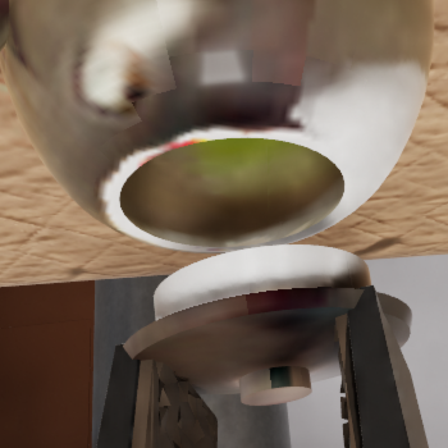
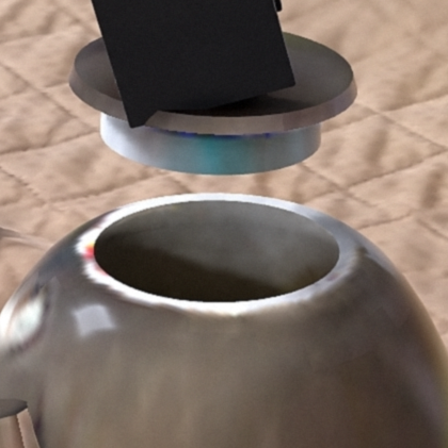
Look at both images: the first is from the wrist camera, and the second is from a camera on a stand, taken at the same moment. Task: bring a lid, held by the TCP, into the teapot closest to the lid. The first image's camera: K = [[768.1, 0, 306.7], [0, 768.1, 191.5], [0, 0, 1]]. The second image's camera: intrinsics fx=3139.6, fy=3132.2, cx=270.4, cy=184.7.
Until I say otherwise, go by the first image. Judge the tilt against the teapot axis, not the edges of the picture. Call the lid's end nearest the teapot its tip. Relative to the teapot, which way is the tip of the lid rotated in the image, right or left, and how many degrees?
Left, 2.0 degrees
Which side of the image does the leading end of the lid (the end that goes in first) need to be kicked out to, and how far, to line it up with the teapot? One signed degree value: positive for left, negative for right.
-2.0°
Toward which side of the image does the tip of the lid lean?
Left
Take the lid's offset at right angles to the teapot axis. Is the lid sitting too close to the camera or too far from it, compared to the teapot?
Too close
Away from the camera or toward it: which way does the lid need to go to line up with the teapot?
away
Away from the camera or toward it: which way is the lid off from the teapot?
toward
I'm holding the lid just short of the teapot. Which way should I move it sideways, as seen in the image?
Left.
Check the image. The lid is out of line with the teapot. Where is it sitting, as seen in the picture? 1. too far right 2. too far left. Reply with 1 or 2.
1
